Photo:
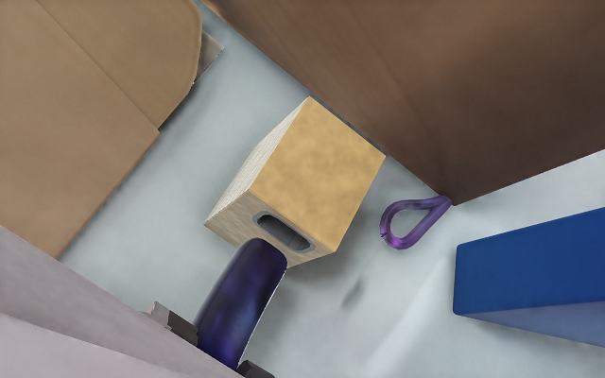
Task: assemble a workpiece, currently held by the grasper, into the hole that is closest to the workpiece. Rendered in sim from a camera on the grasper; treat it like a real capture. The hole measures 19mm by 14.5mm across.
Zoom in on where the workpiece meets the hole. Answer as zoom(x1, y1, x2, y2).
zoom(160, 138, 400, 378)
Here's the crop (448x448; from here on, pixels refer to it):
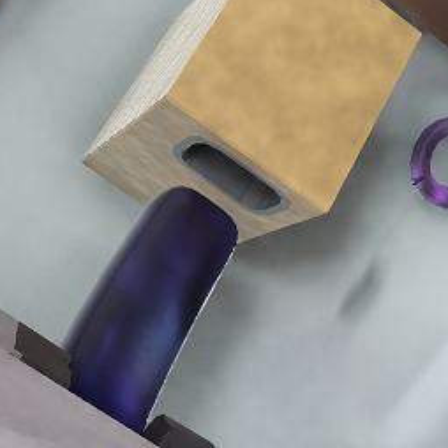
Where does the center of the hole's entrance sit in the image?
(230, 177)
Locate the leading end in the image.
(203, 204)
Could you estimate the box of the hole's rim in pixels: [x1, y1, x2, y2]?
[181, 143, 281, 210]
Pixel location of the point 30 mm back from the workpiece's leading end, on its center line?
(118, 351)
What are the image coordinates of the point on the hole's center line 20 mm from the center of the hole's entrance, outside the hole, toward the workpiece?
(175, 270)
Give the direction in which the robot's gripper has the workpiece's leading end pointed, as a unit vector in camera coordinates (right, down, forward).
[0.43, -0.75, 0.50]
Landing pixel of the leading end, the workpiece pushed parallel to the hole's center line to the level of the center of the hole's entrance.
(221, 172)
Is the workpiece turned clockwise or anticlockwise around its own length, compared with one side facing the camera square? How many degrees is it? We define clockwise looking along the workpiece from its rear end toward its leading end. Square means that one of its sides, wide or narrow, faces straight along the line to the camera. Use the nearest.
clockwise, 14°
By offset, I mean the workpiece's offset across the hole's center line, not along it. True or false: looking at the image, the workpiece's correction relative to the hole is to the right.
True
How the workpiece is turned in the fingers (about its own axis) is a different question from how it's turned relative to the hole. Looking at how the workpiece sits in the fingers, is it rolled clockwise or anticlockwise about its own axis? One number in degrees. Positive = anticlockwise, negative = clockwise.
-2
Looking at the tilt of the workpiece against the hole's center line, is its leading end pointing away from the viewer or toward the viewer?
away
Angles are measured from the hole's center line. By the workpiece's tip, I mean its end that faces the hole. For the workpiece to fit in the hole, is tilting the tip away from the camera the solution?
No
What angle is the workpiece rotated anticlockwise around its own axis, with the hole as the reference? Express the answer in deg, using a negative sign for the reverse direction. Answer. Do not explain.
-1
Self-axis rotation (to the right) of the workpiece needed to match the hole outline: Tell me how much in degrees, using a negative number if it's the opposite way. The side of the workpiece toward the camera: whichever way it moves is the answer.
-1
